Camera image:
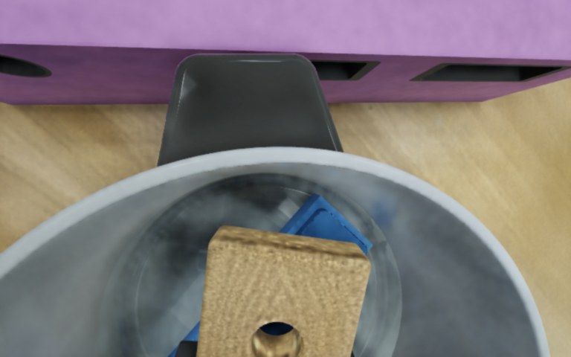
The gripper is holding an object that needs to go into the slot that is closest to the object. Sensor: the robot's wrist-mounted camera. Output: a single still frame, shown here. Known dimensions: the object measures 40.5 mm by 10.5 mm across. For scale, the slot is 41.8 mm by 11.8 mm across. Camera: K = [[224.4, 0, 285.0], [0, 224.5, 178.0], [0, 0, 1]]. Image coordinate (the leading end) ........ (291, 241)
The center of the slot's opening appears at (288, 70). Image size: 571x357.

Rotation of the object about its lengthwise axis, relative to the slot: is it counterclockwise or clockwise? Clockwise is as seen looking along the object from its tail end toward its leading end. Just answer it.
Counterclockwise
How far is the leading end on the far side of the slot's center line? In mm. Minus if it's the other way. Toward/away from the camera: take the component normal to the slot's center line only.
-7
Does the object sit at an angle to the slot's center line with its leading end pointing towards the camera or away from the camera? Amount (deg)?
5° towards
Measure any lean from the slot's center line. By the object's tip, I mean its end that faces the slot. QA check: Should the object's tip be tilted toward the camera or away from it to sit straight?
The tip should be tilted 5° away from the camera.
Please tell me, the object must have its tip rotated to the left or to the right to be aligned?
To the left.
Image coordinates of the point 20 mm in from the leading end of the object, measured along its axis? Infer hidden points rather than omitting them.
(280, 308)
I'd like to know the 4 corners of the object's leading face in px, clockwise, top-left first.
(219, 223), (358, 242), (373, 261), (208, 239)
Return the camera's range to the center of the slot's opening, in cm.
7.0 cm
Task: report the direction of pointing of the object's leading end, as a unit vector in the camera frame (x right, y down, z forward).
[0.15, -0.98, -0.15]
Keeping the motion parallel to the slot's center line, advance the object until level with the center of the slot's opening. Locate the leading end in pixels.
(282, 59)
